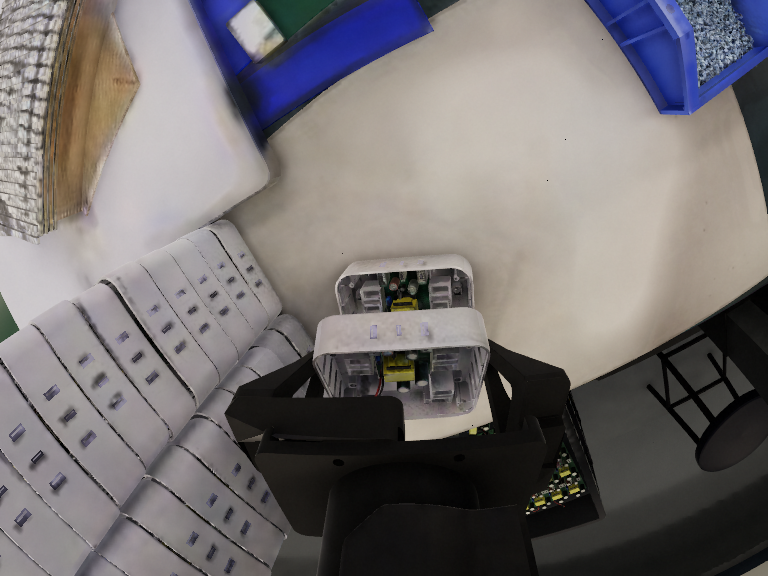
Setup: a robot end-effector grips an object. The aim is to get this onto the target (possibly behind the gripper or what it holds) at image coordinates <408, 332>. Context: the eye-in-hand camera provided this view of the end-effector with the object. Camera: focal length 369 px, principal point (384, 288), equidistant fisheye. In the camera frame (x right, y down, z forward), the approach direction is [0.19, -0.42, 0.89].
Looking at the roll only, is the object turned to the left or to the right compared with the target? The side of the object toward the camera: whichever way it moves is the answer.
right

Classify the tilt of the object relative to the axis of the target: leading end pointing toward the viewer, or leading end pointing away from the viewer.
toward

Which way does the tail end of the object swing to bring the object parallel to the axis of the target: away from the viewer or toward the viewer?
toward

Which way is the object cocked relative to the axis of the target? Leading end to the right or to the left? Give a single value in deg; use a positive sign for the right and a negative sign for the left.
-14

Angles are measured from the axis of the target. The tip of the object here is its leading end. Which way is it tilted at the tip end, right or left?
left
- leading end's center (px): (403, 356)
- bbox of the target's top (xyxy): [330, 263, 477, 384]
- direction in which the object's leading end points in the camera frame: [0.00, -0.74, 0.67]
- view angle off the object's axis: 59°
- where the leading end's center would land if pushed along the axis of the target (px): (409, 332)
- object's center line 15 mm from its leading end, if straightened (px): (399, 371)
